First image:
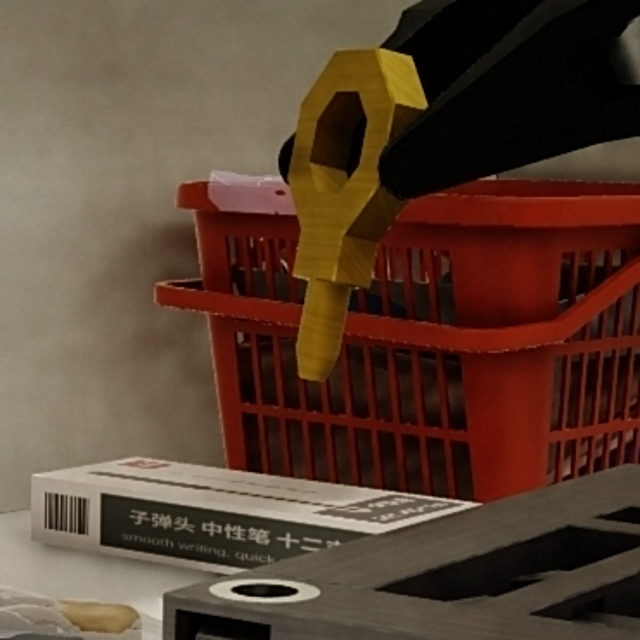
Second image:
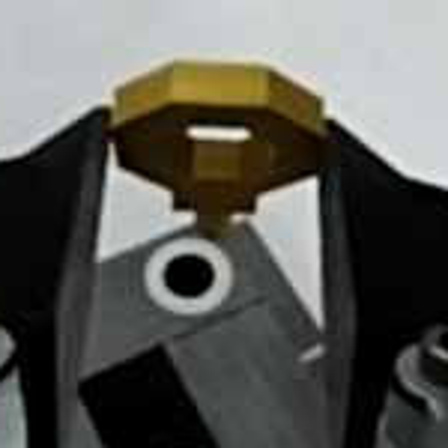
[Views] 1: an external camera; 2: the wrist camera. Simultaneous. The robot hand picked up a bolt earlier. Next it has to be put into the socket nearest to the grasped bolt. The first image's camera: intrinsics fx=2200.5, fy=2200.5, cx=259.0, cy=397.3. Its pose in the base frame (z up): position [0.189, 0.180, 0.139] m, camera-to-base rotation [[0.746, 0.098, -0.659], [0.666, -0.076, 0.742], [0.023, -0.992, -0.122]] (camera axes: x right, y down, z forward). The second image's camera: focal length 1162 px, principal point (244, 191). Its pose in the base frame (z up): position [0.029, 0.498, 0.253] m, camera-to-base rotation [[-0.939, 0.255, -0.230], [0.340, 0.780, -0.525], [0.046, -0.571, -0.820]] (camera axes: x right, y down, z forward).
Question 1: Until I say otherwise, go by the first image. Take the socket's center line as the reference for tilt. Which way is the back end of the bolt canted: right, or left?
It's canted right.
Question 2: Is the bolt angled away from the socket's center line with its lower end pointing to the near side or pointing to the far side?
near side
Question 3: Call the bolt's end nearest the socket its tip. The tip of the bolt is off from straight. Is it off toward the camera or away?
toward
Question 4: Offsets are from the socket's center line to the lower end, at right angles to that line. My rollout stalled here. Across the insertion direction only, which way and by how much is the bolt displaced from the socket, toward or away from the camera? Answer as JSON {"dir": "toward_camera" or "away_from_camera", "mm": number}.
{"dir": "away_from_camera", "mm": 7.5}
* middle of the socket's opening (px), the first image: (264, 590)
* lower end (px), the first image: (311, 380)
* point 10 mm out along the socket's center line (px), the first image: (266, 517)
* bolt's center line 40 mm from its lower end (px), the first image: (366, 92)
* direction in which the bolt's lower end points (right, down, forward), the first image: [-0.19, 0.98, 0.04]
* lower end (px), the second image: (213, 231)
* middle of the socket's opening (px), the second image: (188, 275)
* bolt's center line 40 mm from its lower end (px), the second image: (218, 105)
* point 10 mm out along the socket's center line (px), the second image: (189, 245)
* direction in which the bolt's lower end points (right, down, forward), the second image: [-0.04, 0.41, 0.91]
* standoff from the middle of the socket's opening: 28.0 mm
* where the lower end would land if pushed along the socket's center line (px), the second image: (209, 320)
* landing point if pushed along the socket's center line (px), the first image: (306, 580)
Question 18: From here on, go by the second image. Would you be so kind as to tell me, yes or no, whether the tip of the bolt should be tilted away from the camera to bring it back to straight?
No
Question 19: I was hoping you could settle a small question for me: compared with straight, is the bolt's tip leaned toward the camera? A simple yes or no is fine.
No
